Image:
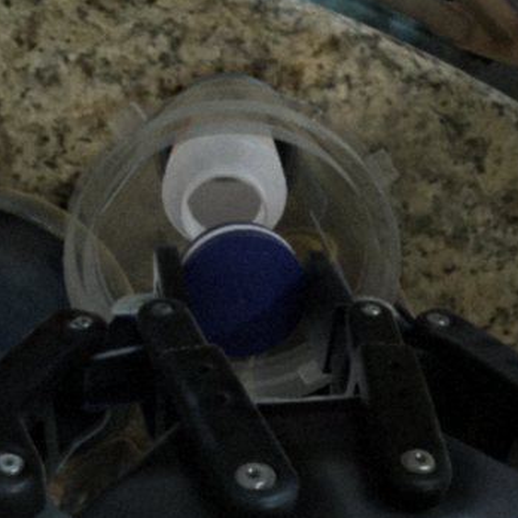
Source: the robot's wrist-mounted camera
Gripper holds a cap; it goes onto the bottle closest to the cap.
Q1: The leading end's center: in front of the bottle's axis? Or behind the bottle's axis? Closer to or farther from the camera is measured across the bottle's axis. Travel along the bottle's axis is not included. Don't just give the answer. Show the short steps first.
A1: Leading end at (237, 282), bottle at (224, 214)
Gap along the axis ≈ 36.1 mm
Pushed straight on, it lands at (235, 234)
Its miss has a component of 19.8 px away from the viewer
Scale that way ≈ 2.49 px/mm
Offset = 19.8 / 2.49 = 8.0 mm
Answer: behind

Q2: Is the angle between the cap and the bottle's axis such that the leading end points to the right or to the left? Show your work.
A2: Leading end at (237, 282)
10 mm back along its center line: (242, 294)
If it were straight, that would be at (237, 299)
The difference has a component of 4.6 px to the right
At about 3.35 px/mm, that's 4.6 / 3.35 = 1.4 mm
Its tail end leans asin(1.4 / 10) = 8° that way, so its leading end points to the left
Answer: left

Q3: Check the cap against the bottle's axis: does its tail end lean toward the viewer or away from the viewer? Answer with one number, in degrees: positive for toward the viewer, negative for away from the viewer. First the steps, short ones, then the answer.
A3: Leading end at (237, 282)
10 mm back along its center line: (242, 294)
If it were straight, that would be at (237, 299)
The difference has a component of 4.7 px toward the viewer
At about 2.87 px/mm, that's 4.7 / 2.87 = 1.6 mm
Its tail end leans asin(1.6 / 10) = 9° that way, so its leading end points away from the viewer
Answer: 9

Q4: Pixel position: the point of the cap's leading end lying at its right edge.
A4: (299, 278)

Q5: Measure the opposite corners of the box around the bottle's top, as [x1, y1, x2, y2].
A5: [181, 173, 267, 253]

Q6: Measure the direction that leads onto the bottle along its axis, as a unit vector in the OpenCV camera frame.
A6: [0.11, -0.45, 0.89]

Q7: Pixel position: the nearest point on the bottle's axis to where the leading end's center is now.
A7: (224, 260)
